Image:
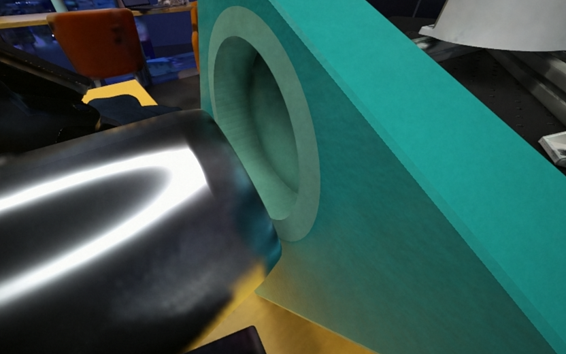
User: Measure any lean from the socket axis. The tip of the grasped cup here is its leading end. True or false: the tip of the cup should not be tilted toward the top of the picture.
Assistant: True
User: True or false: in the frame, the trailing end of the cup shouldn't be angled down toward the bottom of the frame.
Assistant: True
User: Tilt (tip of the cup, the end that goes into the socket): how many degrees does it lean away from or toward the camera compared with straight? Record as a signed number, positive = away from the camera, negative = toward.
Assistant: -8.9°
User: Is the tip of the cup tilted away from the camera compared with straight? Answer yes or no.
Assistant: no
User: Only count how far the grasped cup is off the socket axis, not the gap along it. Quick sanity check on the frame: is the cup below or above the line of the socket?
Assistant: Below
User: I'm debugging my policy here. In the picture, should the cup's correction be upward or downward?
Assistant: Upward
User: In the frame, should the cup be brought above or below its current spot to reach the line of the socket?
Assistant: Above
